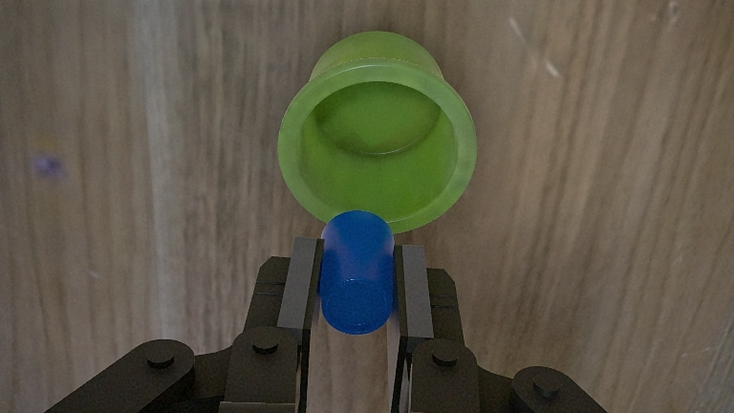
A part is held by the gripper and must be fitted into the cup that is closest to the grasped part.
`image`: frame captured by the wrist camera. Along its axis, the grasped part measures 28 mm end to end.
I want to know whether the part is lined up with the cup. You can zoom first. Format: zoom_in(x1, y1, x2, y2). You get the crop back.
zoom_in(180, 20, 570, 410)
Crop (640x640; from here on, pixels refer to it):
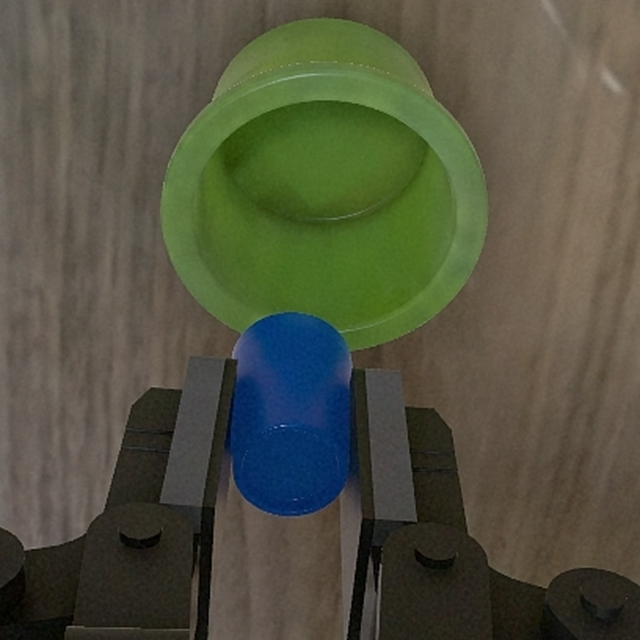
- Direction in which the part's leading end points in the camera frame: [0.00, -0.49, 0.87]
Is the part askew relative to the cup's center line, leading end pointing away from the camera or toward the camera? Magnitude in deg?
Away, 5 degrees
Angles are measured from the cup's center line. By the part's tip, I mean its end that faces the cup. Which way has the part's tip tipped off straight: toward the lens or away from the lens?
Away from the lens, by 5°.
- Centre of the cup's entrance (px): (324, 222)
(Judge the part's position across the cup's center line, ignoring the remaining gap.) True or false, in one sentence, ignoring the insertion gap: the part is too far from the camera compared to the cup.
True, it is too far from the camera.
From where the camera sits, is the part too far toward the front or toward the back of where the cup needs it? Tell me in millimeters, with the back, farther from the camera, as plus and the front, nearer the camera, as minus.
+14.8 mm
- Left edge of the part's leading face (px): (231, 363)
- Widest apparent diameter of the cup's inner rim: 265 px
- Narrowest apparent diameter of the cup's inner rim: 227 px
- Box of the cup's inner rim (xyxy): [191, 101, 456, 330]
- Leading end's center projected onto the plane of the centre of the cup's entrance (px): (292, 300)
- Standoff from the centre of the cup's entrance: 17.3 mm
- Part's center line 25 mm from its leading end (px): (290, 459)
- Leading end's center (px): (291, 363)
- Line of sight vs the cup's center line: 31 degrees
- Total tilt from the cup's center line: 5 degrees
